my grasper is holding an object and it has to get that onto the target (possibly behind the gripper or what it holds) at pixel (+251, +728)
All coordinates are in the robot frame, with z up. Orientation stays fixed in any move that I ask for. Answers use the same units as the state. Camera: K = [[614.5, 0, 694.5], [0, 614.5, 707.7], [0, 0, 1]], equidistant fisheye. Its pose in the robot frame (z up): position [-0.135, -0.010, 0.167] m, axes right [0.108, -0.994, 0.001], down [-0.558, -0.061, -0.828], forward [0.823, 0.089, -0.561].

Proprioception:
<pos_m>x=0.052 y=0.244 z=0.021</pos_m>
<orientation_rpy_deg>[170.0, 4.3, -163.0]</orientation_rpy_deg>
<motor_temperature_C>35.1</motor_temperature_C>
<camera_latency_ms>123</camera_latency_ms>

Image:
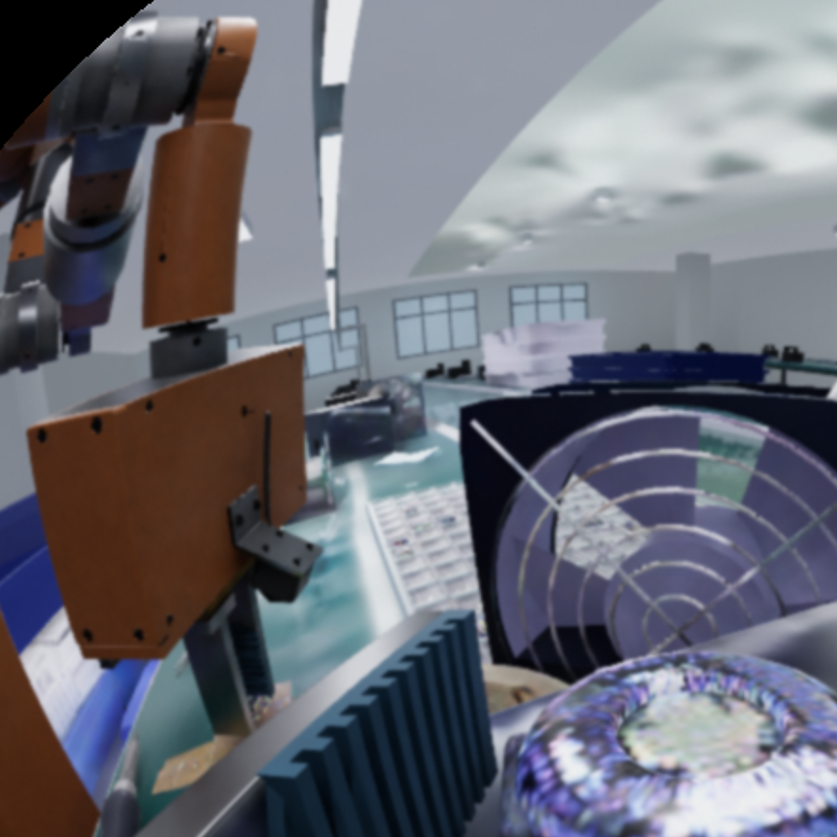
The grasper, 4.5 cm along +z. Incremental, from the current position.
x=0.000 y=0.000 z=0.045
